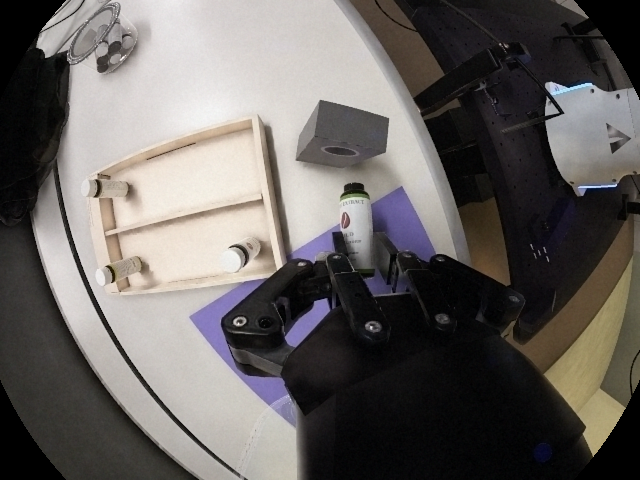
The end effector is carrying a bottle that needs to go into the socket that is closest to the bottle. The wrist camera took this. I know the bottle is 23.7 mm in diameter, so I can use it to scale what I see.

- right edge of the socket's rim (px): (355, 153)
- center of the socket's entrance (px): (340, 151)
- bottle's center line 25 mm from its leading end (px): (356, 217)

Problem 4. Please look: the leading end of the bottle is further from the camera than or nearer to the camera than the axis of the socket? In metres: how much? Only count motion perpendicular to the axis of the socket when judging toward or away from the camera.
Can't tell exactly from this view: probably between 0.021 m nearer and 0.006 m nearer. I'd look again from closer, or from another side.

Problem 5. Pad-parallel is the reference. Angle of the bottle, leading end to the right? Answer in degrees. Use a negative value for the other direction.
0.7

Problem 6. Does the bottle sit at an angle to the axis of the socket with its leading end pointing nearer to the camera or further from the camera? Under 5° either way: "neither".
further

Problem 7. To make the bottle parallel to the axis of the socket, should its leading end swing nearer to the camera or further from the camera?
nearer

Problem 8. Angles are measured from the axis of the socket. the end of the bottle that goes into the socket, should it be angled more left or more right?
right

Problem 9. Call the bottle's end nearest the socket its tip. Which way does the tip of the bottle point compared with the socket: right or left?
Left
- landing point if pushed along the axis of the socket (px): (358, 151)
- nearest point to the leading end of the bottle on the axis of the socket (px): (335, 185)
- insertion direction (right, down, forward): [0.14, -0.98, -0.14]
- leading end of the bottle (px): (353, 186)
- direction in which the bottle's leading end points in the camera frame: [-0.02, -0.98, 0.21]
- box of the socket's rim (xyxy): [324, 147, 355, 155]
